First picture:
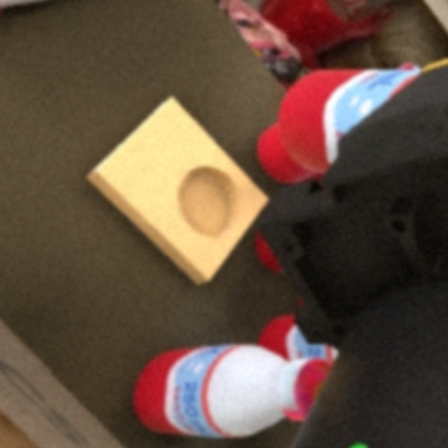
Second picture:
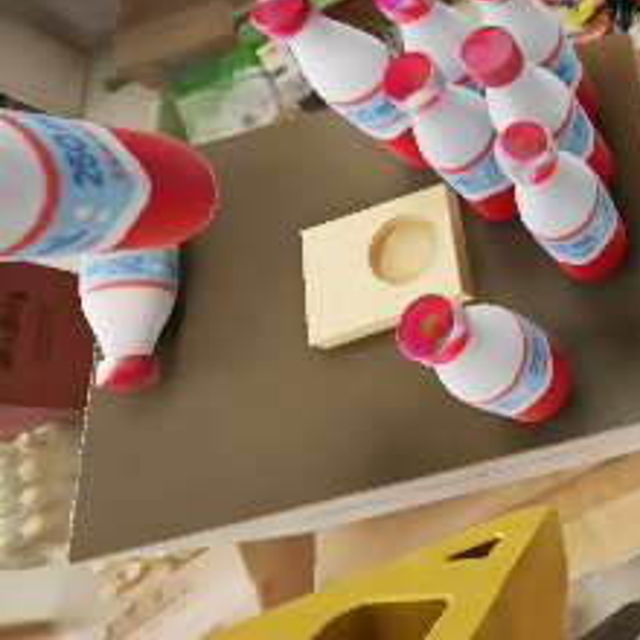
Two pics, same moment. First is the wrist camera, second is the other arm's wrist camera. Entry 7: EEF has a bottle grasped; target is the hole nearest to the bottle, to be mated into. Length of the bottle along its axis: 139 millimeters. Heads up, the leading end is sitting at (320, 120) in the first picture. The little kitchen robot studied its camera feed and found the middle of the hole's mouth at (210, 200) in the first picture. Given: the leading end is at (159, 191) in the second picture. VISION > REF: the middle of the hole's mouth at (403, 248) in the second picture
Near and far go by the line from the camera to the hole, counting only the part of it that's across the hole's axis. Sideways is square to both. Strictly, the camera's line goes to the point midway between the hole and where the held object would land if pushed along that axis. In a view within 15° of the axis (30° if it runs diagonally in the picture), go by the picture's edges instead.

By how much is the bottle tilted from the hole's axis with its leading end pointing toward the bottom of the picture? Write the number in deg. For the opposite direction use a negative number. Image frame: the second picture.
-12
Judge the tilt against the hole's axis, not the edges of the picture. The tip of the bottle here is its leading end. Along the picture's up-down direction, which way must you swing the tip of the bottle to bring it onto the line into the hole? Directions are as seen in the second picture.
Downward
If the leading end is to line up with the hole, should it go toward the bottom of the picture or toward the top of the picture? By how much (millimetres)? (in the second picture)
23.2 mm up
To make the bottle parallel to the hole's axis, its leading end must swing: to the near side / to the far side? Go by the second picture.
Near side
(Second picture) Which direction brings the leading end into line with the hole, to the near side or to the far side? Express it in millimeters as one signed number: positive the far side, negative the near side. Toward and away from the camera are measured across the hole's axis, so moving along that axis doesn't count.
-3.1
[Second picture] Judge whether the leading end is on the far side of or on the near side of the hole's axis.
Far side
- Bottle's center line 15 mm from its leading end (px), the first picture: (336, 122)
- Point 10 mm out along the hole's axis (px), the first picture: (218, 197)
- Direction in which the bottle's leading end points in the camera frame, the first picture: [-0.45, -0.14, 0.88]
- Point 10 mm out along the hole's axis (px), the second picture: (393, 243)
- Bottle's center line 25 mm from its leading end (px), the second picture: (113, 189)
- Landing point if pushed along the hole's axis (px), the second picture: (378, 279)
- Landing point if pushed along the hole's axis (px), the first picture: (177, 197)
